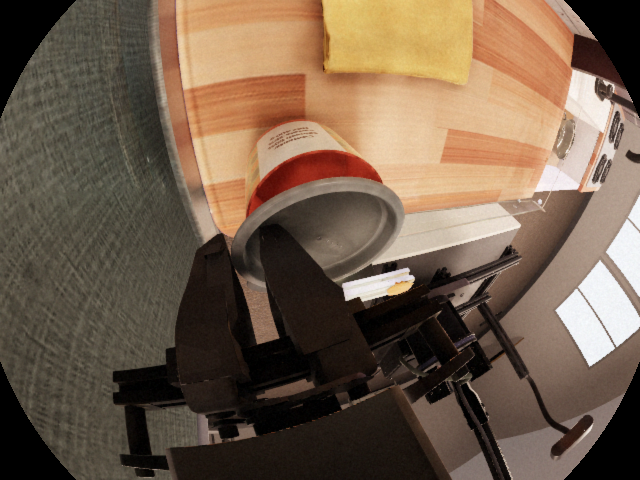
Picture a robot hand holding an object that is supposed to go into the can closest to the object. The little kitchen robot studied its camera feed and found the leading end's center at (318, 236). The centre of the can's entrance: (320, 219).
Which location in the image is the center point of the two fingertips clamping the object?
(245, 253)
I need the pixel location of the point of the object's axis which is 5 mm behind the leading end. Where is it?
(322, 246)
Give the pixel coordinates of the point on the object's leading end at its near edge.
(295, 187)
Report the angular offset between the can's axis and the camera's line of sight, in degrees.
40
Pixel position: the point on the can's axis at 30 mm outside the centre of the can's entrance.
(342, 271)
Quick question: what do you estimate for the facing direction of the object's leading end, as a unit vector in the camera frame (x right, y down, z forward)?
[-0.27, -0.80, 0.54]
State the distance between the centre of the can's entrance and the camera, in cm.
10.2 cm
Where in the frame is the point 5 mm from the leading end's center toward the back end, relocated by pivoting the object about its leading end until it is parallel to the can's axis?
(321, 244)
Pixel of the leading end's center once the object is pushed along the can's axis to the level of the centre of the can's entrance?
(310, 216)
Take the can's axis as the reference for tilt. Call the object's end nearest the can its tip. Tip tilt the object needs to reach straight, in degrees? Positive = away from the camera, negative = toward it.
+13°
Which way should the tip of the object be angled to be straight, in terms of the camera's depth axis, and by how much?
Away from the camera, 13°
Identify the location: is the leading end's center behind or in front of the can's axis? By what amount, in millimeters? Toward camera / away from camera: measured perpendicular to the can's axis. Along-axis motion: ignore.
3.6 mm in front
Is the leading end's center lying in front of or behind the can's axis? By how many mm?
3.6 mm in front
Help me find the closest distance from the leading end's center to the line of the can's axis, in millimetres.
4.8
